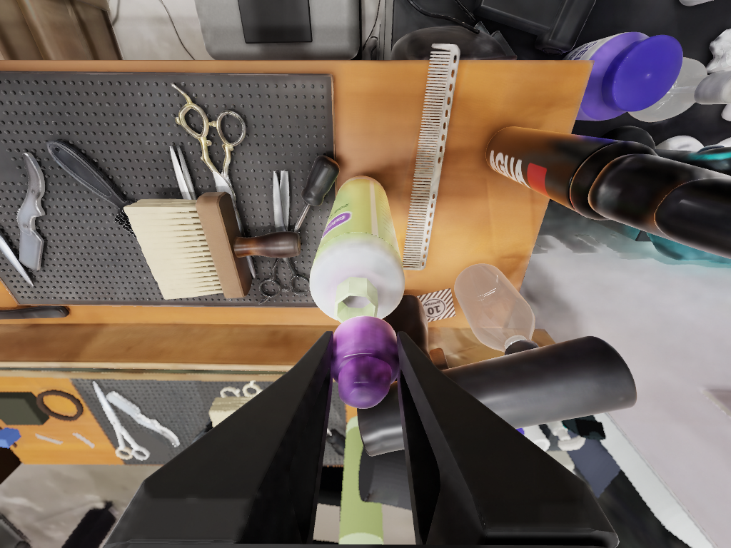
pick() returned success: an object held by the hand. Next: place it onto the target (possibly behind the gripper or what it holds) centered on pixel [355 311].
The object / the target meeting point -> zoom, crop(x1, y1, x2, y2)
crop(300, 260, 480, 440)
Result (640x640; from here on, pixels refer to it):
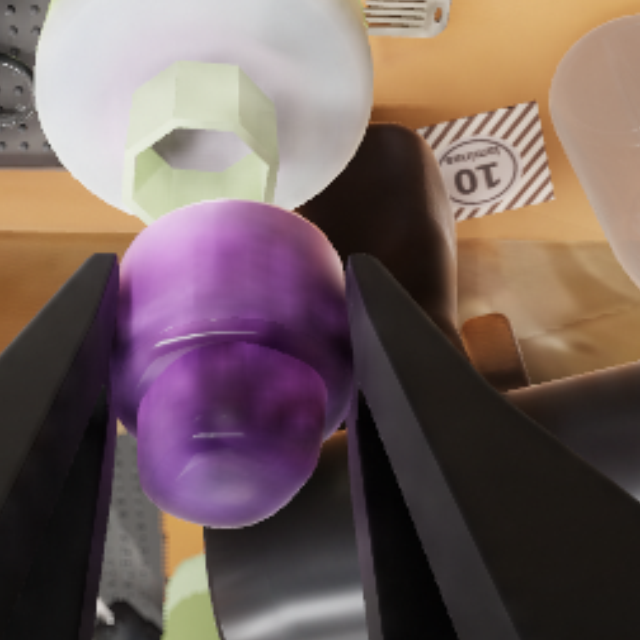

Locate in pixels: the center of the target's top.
(199, 183)

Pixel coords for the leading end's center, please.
(230, 278)

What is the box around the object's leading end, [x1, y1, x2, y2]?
[118, 193, 342, 353]

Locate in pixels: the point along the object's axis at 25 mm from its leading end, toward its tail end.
(233, 458)

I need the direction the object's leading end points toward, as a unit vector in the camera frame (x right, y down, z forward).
[-0.01, -0.55, 0.83]

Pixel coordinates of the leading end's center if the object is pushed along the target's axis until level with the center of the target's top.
(231, 193)

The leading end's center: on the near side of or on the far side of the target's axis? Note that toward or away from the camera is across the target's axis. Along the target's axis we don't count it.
far side

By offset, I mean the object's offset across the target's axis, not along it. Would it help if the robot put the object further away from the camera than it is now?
No

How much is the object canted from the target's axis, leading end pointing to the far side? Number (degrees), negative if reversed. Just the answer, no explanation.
-3

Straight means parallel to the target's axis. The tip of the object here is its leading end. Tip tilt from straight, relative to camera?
3° toward the camera.
